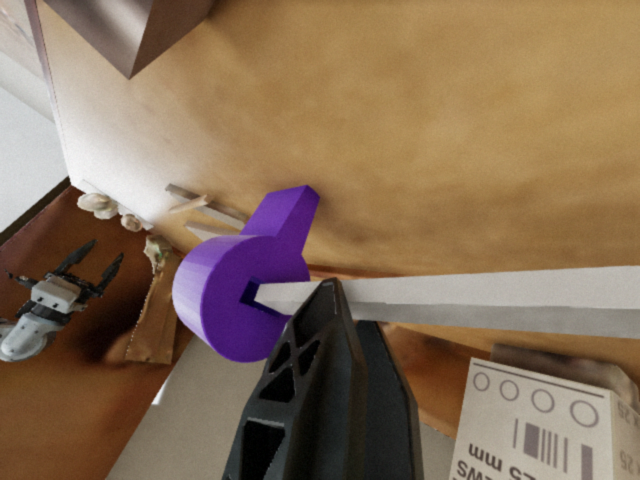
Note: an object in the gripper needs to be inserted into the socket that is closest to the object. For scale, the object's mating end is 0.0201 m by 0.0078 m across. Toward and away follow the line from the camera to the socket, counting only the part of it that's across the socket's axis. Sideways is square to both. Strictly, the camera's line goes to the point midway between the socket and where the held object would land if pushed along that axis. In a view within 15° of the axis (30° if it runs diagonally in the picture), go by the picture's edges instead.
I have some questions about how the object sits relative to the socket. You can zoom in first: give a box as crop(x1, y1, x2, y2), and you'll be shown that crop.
crop(190, 180, 460, 450)
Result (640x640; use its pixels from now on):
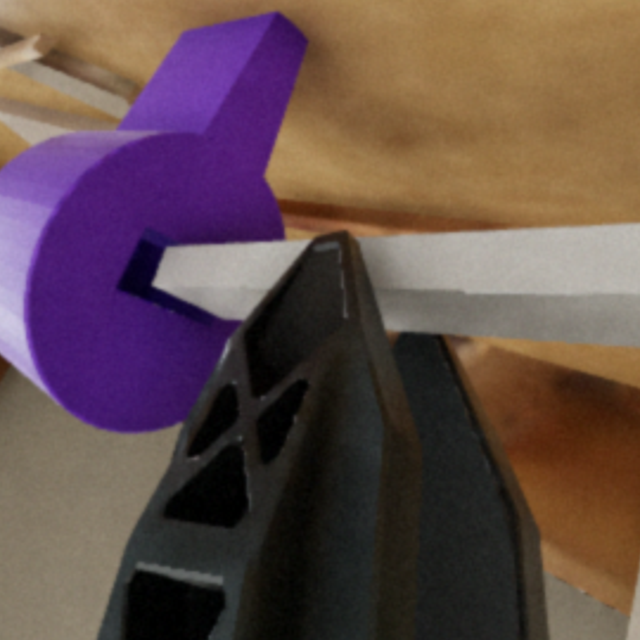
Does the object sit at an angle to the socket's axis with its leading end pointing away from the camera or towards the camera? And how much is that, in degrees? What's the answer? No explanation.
Towards, 1°
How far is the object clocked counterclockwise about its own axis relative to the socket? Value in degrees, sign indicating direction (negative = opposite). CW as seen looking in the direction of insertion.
-1
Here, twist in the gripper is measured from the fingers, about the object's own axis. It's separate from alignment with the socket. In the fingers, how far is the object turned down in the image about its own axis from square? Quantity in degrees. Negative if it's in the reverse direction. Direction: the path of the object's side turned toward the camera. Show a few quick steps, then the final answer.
Across its leading end, its midline runs from [189, 303] to [201, 265]
Square in the fingers, that would run from [187, 302] to [203, 266]
So it's rolled about 7° down in the image
Final answer: +7
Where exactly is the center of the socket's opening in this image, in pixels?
[180, 279]
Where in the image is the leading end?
[195, 284]
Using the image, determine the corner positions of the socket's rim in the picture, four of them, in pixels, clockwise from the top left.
[146, 225], [235, 270], [211, 327], [115, 289]
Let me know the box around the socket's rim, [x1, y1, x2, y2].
[115, 225, 235, 327]
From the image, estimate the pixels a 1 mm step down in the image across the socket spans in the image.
5.1
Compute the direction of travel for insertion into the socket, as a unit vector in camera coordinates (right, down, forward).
[-0.70, -0.02, 0.71]
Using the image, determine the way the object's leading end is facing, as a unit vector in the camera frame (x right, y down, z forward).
[-0.76, 0.14, 0.63]
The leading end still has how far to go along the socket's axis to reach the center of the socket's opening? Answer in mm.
5.1 mm
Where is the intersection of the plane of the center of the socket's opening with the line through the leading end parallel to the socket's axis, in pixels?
[181, 279]
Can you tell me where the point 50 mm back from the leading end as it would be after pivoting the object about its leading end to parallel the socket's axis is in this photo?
[398, 353]
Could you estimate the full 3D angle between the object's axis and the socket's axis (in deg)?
11°
